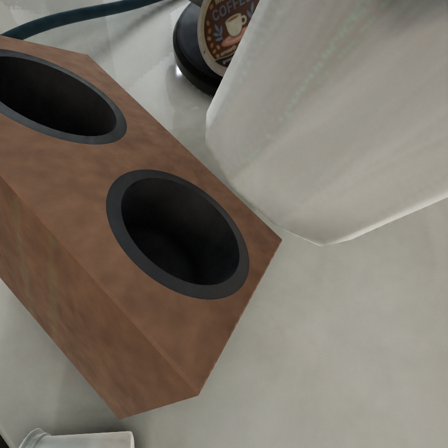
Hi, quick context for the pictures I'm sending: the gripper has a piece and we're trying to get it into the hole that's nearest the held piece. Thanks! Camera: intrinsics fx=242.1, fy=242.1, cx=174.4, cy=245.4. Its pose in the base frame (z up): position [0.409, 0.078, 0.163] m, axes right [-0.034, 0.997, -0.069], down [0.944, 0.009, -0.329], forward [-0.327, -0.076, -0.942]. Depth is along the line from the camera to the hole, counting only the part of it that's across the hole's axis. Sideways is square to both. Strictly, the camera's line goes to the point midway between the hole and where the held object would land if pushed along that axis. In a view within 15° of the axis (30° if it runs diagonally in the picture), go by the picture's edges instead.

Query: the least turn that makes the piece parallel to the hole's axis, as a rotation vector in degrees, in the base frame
[-4, -5, 2]
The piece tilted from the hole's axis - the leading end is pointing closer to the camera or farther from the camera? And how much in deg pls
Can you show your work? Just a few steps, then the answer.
If it were straight, the piece would be seen about 76° from end-on
It's seen about 69° from end-on
Its rear end leans 76 - 69 = 7° closer to the camera, so its leading end points farther from the camera
So: 7° farther
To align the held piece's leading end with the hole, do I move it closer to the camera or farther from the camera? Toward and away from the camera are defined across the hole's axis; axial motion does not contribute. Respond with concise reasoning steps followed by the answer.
Leading end at x=279, y=170, hole at x=185, y=225
Gap along the axis ≈ 34.9 mm
Pushed straight in, it lands at x=190, y=261
Its miss has a component of 24.1 px closer to the camera
Scale that way ≈ 1.95 px/mm
Offset = 24.1 / 1.95 = 12.4 mm
So: farther
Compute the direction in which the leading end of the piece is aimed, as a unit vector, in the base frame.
[0.25, -0.48, -0.84]
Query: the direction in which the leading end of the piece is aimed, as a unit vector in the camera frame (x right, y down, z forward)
[-0.43, 0.51, 0.75]
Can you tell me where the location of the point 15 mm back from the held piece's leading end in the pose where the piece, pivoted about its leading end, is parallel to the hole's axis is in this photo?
x=348, y=99
